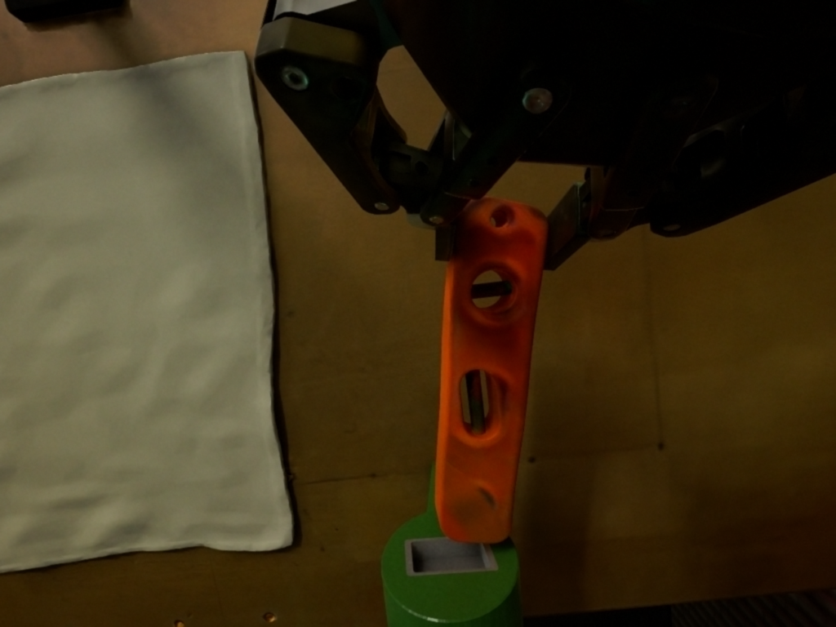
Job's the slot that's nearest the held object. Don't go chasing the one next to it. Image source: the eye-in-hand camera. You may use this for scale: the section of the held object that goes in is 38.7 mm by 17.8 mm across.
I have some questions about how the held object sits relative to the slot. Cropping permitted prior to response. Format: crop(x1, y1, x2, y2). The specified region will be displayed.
crop(250, 187, 690, 627)
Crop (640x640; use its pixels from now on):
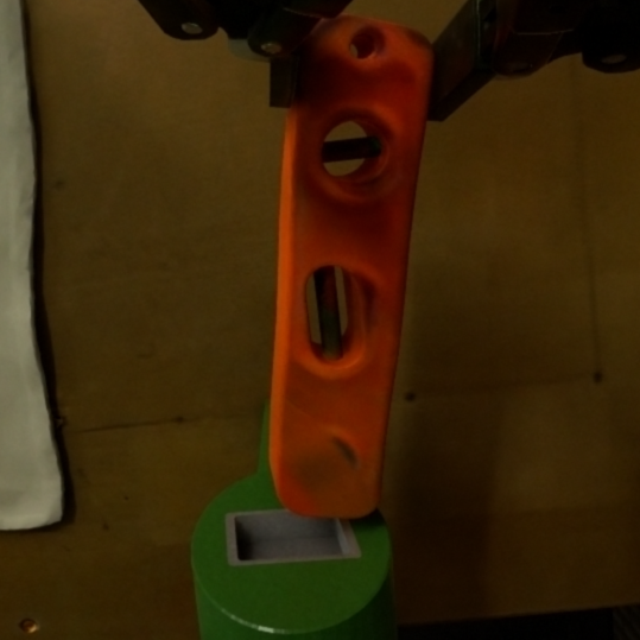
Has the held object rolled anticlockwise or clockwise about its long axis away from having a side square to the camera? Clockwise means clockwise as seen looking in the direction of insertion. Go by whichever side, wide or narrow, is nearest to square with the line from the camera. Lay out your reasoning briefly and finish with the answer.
Across its leading end, its midline runs from (285, 499) to (356, 502)
Square to the camera, that would run from (285, 493) to (357, 508)
So it's rolled about 12° anticlockwise
Answer: Anticlockwise
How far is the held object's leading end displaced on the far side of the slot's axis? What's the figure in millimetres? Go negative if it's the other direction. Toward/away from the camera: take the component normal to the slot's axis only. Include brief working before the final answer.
Leading end at (320, 501), slot at (289, 533)
Gap along the axis ≈ 10.8 mm
Pushed straight in, it lands at (323, 527)
Its miss has a component of 4.4 px further from the camera
Scale that way ≈ 2.18 px/mm
Offset = 4.4 / 2.18 = 2.0 mm
Answer: 2.0
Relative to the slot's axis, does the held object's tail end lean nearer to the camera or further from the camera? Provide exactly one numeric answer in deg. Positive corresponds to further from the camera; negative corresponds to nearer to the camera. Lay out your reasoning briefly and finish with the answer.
If it were straight, the held object would be seen about 51° from end-on
It's seen about 49° from end-on
Its tail end leans 51 - 49 = 2° nearer to the camera, so its leading end points further from the camera
Answer: -2
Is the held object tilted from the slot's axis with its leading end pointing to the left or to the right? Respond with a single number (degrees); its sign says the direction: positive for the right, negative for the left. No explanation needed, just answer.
-8
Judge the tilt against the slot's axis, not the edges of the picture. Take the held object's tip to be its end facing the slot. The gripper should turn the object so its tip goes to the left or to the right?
So the tip goes to the right.
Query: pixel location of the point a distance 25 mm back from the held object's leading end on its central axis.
(326, 439)
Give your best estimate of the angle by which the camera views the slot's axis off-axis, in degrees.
48 degrees
